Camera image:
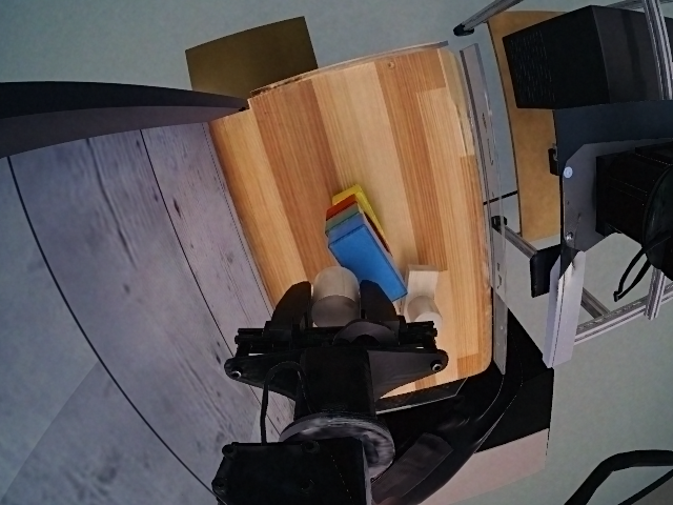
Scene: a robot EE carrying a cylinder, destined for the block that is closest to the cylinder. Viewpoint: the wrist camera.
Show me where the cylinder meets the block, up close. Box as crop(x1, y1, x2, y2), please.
crop(190, 130, 460, 400)
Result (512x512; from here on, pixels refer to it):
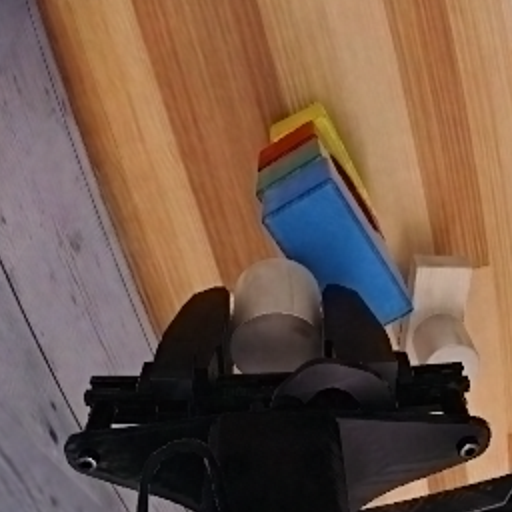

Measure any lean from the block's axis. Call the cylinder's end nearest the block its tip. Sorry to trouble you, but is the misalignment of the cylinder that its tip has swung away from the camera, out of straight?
No

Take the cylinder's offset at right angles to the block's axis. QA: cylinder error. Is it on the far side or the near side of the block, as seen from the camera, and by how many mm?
Far side, 2.1 mm

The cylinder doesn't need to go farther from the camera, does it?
No, it doesn't.

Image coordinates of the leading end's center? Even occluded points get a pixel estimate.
(276, 293)

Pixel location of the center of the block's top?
(341, 268)

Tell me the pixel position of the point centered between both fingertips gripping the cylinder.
(276, 312)

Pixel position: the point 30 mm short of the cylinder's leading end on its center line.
(276, 350)

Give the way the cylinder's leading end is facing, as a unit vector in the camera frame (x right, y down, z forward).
[0.00, -0.48, 0.88]

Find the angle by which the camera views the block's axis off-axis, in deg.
26.6 deg

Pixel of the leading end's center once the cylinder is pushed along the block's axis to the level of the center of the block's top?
(277, 279)

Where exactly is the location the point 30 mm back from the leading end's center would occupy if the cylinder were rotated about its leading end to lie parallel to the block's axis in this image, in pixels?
(276, 341)

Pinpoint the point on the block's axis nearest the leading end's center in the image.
(343, 282)
